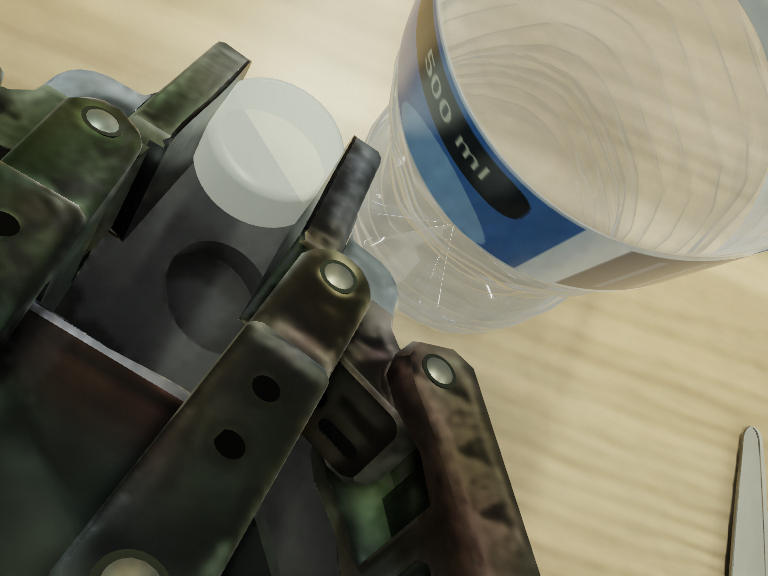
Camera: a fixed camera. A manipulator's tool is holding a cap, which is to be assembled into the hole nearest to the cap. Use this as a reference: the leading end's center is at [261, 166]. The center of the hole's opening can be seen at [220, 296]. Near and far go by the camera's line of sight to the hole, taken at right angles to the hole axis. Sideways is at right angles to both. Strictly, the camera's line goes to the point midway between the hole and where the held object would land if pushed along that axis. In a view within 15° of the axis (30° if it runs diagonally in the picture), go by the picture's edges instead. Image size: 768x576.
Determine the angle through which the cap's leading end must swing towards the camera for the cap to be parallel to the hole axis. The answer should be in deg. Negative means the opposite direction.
11

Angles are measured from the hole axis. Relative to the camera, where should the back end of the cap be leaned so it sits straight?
Away from the camera

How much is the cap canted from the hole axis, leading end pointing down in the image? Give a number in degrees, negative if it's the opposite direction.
11

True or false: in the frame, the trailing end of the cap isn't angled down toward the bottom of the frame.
True

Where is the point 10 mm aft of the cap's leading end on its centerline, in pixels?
[278, 137]

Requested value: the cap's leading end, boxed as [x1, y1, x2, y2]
[193, 109, 324, 227]

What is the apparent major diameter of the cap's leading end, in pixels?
139

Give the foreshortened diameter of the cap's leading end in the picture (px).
109

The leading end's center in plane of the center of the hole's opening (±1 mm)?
No

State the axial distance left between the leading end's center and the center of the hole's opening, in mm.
34

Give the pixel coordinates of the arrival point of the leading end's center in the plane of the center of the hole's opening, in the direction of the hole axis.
[175, 236]

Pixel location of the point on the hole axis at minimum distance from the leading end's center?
[312, 237]

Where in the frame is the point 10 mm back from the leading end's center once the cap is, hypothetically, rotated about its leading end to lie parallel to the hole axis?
[291, 142]

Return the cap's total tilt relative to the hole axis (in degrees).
15
